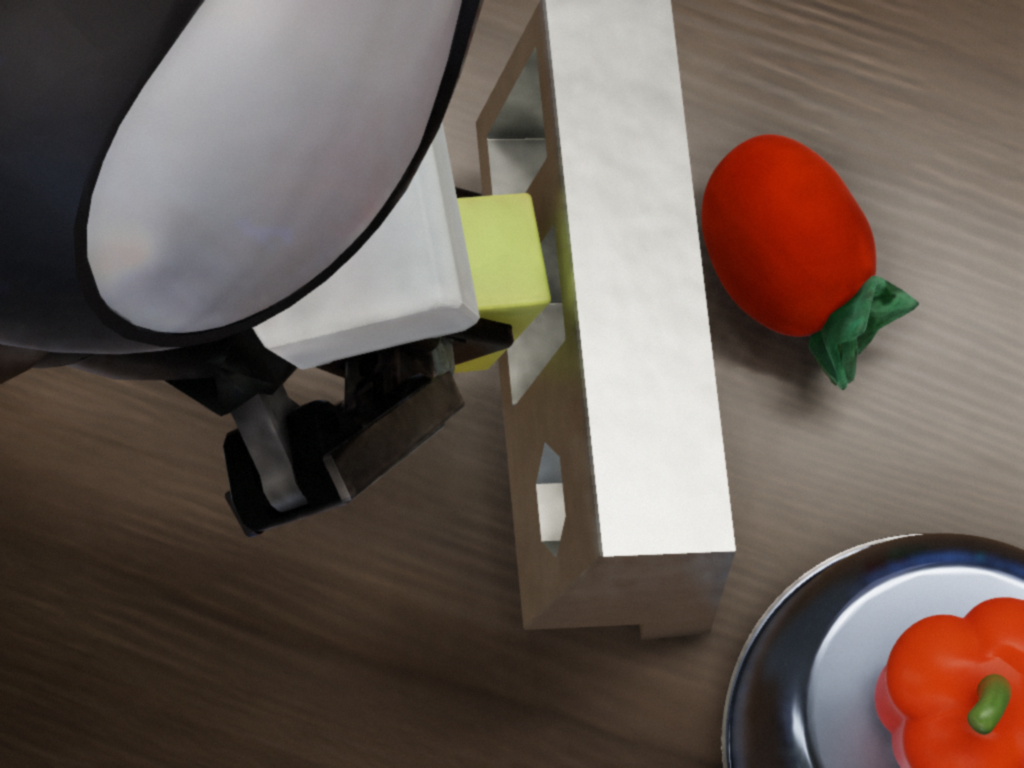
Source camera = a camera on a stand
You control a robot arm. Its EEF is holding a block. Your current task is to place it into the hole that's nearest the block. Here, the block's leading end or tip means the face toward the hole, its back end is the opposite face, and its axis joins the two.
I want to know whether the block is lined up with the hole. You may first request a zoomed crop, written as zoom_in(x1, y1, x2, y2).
zoom_in(310, 50, 710, 450)
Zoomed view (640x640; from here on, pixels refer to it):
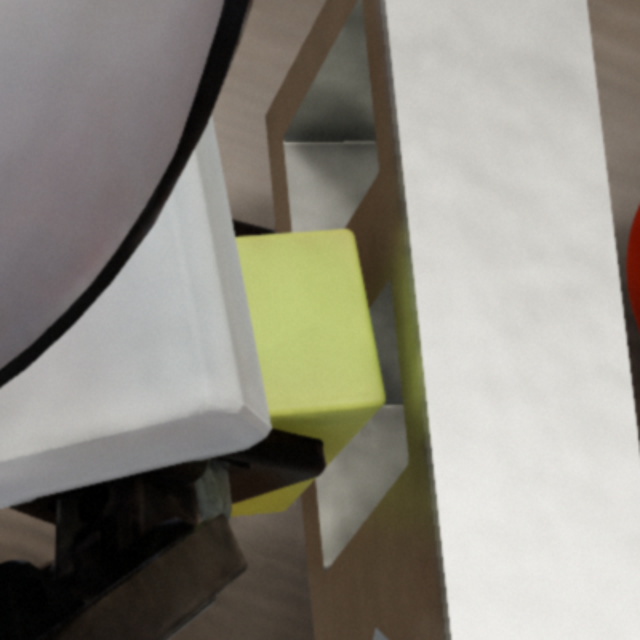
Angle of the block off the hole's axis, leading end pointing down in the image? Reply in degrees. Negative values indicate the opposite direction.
-4
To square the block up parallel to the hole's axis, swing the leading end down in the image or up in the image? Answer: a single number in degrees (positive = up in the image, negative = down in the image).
-4
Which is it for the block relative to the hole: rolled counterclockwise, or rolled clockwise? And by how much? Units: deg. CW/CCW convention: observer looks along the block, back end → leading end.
clockwise, 1°
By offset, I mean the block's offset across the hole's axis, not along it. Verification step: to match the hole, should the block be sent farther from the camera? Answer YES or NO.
NO
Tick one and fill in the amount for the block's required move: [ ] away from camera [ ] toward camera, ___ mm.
Toward camera, 1.9 mm
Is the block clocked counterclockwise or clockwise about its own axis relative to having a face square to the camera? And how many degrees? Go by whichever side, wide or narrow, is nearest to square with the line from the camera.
counterclockwise, 17°
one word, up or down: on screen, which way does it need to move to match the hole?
down
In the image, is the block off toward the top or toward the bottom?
Top
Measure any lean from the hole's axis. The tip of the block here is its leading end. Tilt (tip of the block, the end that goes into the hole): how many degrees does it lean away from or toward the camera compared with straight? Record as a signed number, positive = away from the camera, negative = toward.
4°
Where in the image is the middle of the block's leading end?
[321, 374]
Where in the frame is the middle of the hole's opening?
[356, 430]
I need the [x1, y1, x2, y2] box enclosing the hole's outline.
[308, 277, 409, 574]
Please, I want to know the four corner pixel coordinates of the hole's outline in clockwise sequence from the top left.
[390, 277], [409, 463], [324, 574], [308, 401]
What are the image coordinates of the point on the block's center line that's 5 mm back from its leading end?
[292, 377]
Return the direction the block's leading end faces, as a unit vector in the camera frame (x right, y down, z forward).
[0.95, -0.10, 0.30]
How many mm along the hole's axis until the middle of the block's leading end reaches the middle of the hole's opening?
5.3 mm
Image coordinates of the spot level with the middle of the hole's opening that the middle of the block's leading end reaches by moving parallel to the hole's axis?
[352, 374]
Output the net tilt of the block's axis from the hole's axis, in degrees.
6°
